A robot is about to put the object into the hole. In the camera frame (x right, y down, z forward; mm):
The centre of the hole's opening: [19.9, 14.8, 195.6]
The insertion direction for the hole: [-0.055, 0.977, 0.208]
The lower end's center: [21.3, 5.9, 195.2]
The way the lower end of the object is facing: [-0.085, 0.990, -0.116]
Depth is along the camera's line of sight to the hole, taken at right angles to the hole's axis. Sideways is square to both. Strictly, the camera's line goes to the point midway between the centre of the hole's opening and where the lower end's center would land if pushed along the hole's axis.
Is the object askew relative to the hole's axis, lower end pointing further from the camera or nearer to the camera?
Nearer

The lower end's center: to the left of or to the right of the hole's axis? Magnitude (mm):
0.7 mm right

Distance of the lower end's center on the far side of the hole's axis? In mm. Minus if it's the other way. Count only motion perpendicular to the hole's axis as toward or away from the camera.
1.6
